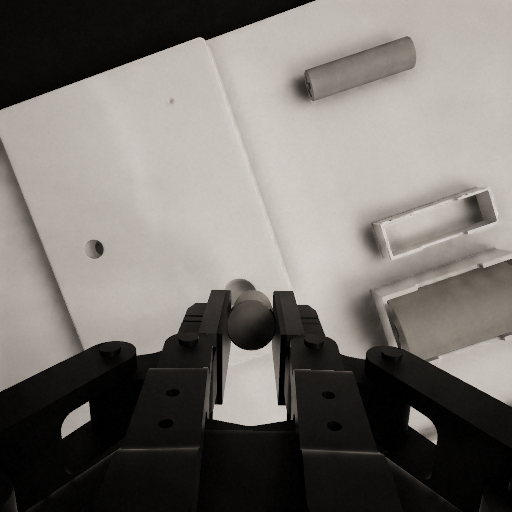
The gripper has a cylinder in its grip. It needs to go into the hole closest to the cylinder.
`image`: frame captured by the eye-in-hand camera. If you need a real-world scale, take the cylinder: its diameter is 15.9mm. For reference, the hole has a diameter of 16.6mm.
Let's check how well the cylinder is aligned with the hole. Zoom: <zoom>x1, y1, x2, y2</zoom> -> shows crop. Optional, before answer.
<zoom>190, 280, 310, 400</zoom>
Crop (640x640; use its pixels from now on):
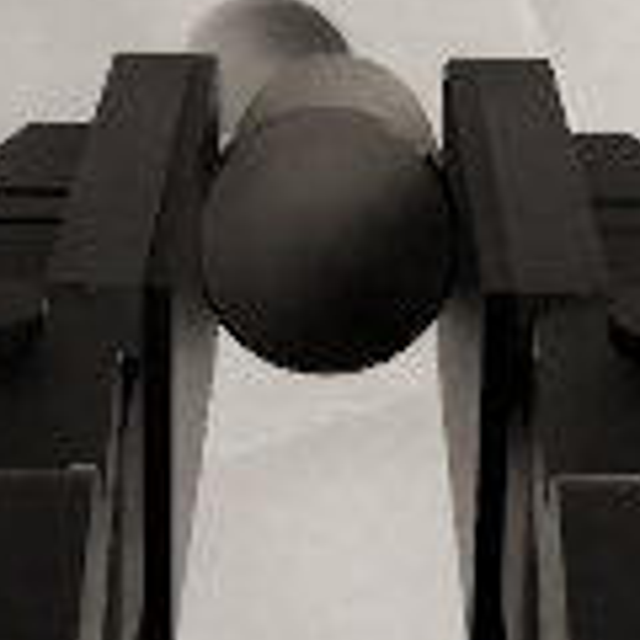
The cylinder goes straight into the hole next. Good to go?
Not yet. Tilt the cylinder's back end 6.5° down in the image, pivoting on its leading end. Move the cylinder 6.9 mm left. Then slide it straight in.
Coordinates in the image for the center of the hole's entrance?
[263, 86]
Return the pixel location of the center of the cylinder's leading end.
[335, 154]
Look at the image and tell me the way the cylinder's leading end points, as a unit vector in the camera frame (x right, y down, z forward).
[0.00, 0.01, 1.00]
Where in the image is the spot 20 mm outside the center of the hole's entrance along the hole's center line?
[252, 132]
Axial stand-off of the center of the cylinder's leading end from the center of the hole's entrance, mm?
Can't tell exactly when looking along the axis: roughly 8 to 30 mm. A side view would help.
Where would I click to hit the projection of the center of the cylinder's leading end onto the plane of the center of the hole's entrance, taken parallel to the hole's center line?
[339, 91]
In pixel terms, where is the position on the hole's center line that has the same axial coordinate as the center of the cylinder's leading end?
[248, 148]
